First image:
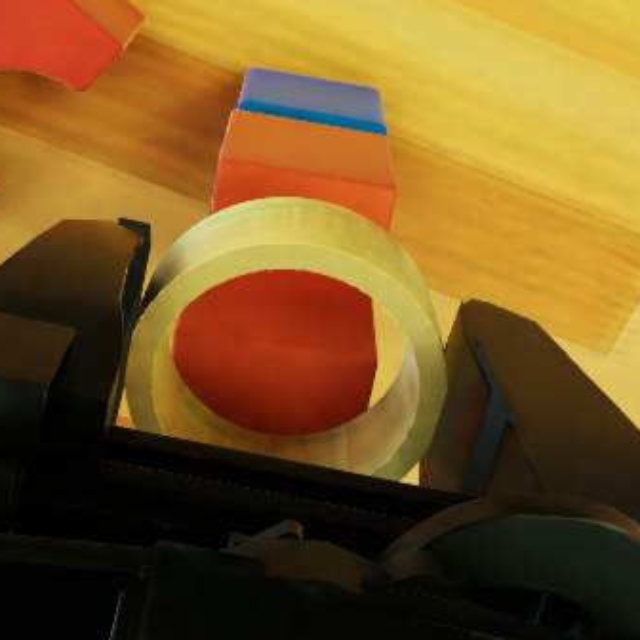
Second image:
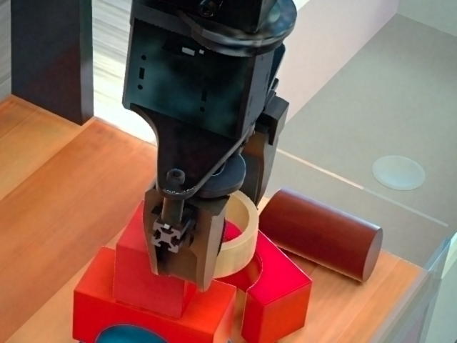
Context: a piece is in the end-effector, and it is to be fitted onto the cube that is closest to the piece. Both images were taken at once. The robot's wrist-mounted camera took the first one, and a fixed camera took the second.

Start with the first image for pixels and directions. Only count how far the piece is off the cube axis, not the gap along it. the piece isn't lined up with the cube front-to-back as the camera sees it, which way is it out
forward, toward the camera
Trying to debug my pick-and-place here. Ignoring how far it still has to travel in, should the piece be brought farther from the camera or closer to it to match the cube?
Farther
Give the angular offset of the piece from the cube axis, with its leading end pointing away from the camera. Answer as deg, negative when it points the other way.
-1
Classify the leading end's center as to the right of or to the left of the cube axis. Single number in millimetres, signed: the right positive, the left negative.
2.7
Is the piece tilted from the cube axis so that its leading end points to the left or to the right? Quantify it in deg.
0°
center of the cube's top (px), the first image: (262, 433)
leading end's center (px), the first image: (287, 333)
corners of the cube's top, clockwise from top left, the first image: (174, 329), (381, 361), (343, 530), (150, 501)
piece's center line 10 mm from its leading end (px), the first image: (285, 370)
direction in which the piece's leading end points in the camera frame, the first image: [0.03, -0.39, 0.92]
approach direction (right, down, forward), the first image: [0.03, -0.38, 0.92]
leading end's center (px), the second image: (203, 242)
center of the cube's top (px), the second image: (163, 230)
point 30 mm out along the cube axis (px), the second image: (168, 172)
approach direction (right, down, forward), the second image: [-0.10, 0.76, 0.64]
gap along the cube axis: 0.7 mm
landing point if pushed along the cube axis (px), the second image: (203, 243)
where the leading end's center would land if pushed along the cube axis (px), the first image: (287, 331)
